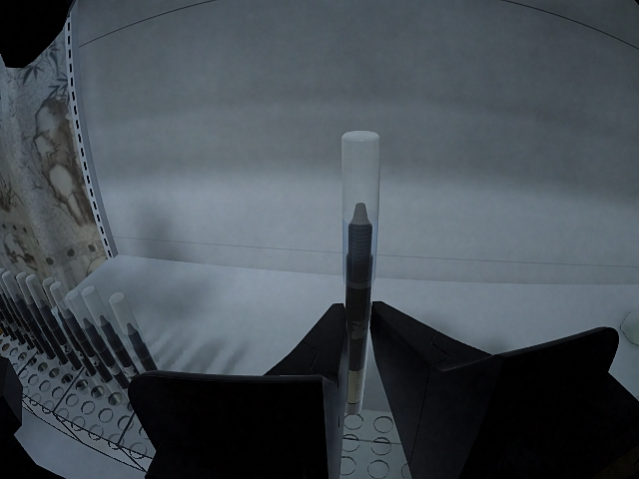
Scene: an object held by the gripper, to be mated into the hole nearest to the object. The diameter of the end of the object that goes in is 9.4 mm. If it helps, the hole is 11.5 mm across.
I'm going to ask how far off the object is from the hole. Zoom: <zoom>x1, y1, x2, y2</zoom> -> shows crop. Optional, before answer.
<zoom>290, 349, 420, 479</zoom>
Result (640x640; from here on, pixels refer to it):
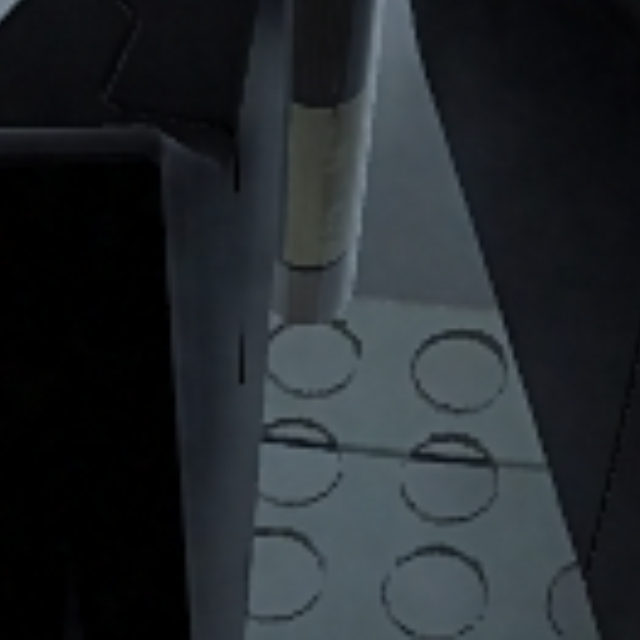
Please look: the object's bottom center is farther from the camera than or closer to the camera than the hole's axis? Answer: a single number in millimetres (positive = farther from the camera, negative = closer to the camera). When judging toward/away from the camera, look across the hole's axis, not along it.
+4.1
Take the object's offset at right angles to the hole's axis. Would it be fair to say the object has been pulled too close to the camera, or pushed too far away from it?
pushed
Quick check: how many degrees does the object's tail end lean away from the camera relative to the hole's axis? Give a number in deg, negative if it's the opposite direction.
-4
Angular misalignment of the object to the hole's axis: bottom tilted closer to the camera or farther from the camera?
Farther
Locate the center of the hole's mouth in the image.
(293, 459)
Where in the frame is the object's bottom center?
(305, 290)
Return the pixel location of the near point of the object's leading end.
(302, 330)
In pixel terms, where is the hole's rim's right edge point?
(342, 462)
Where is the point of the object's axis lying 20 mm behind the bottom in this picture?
(312, 194)
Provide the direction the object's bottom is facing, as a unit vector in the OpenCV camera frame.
[0.05, 0.85, 0.52]
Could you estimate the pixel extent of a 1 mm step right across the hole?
8.4
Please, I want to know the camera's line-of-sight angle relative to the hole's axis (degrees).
25
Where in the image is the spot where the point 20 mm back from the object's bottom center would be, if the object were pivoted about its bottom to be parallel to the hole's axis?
(314, 183)
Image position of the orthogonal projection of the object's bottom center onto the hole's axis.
(304, 323)
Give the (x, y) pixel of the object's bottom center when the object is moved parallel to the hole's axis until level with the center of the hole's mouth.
(294, 430)
